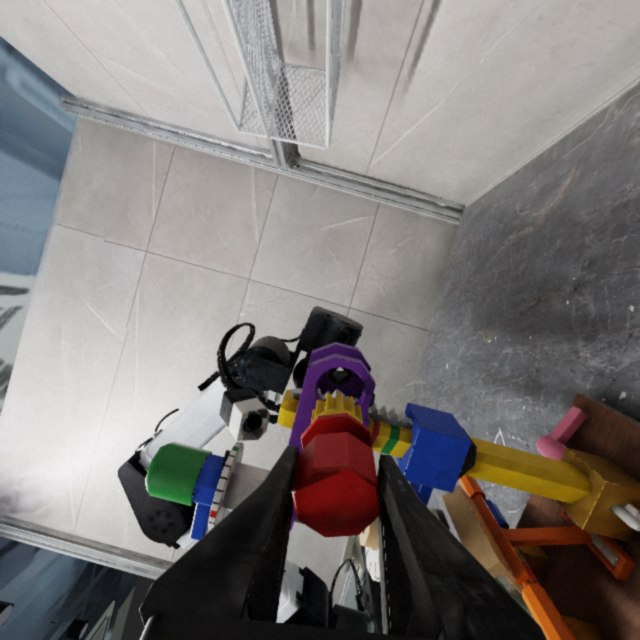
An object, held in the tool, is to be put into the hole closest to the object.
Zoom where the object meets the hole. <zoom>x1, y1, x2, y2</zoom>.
<zoom>280, 340, 380, 440</zoom>
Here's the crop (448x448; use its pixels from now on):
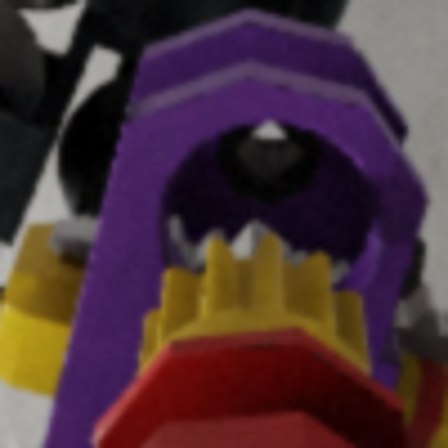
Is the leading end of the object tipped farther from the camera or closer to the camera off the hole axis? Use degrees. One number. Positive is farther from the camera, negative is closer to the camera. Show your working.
Leading end at (257, 239)
30 mm back along its center line: (256, 365)
If it were straight, that would be at (257, 341)
The difference has a component of 24.3 px farther from the camera
At about 7.98 px/mm, that's 24.3 / 7.98 = 3.0 mm
Its back end leans asin(3.0 / 30) = 6° that way, so its leading end points closer to the camera
=> -6
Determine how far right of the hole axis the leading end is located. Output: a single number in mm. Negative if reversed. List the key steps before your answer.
Leading end at (257, 239), hole at (268, 154)
Gap along the axis ≈ 22.0 mm
Pushed straight in, it lands at (256, 181)
Its miss has a component of 12.3 px left
Scale that way ≈ 6.69 px/mm
Offset = 12.3 / 6.69 = 1.8 mm
=> -1.8
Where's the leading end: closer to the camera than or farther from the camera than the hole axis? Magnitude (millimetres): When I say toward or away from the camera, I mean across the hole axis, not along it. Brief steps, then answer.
Leading end at (257, 239), hole at (268, 154)
Gap along the axis ≈ 22.0 mm
Pushed straight in, it lands at (256, 181)
Its miss has a component of 27.2 px farther from the camera
Scale that way ≈ 6.36 px/mm
Offset = 27.2 / 6.36 = 4.3 mm
=> farther, 4.3 mm
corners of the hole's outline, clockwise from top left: (232, 153), (269, 119), (305, 154), (268, 188)
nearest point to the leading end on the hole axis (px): (270, 209)
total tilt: 6°
